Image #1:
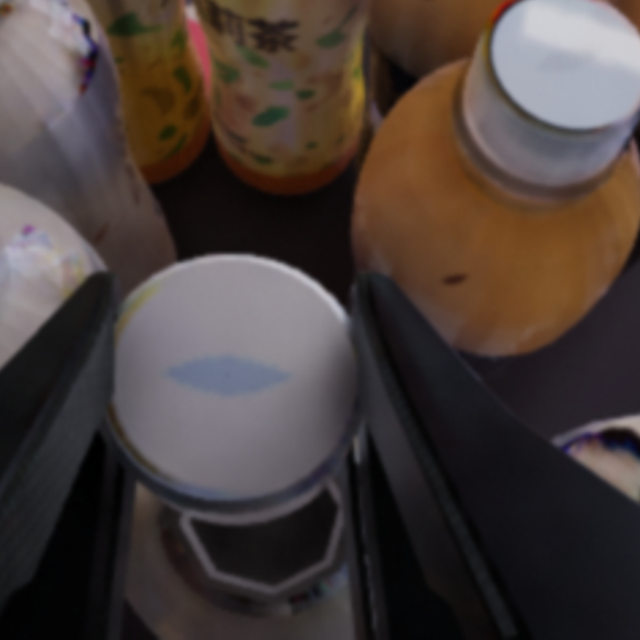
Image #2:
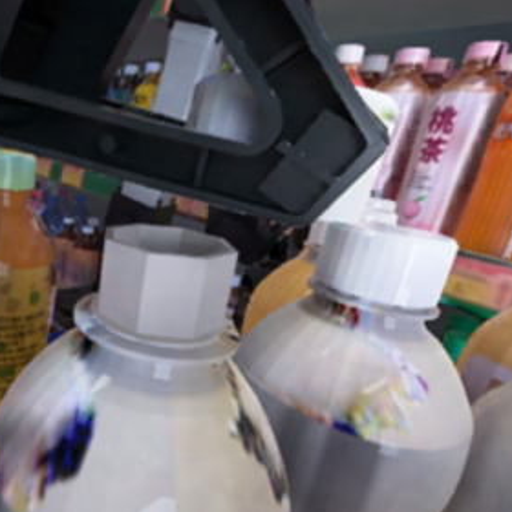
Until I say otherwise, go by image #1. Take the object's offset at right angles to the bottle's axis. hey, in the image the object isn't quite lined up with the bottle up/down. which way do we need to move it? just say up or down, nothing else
down
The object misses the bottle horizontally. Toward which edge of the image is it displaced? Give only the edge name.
left
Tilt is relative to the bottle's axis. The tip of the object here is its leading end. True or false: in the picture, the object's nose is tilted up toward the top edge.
False
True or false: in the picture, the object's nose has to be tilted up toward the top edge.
True
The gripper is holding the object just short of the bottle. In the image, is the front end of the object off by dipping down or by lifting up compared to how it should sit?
down
